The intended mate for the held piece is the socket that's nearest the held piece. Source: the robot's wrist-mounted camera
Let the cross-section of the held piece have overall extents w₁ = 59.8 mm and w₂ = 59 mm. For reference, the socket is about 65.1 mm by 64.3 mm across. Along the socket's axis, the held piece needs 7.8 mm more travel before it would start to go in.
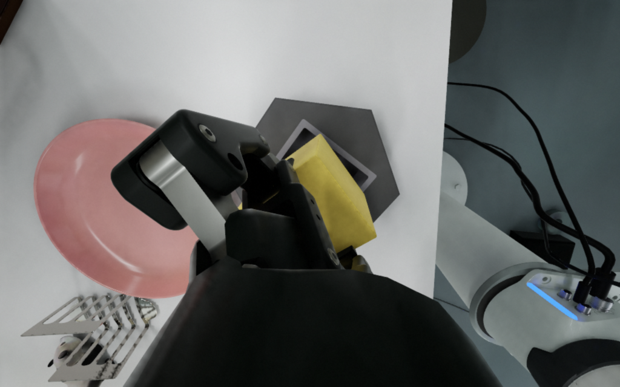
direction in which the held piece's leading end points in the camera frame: [0.07, -0.39, 0.92]
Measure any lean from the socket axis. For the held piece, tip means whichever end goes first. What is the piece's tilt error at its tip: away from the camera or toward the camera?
The tip is off by 4.5° toward the camera.
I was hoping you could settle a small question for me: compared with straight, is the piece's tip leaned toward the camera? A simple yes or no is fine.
Yes
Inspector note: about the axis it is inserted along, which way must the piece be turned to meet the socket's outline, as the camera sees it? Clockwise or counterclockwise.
counterclockwise
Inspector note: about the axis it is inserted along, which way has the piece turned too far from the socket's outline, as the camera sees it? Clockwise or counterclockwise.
clockwise
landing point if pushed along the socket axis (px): (312, 183)
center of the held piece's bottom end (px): (312, 185)
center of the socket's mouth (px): (313, 183)
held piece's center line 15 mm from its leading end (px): (311, 193)
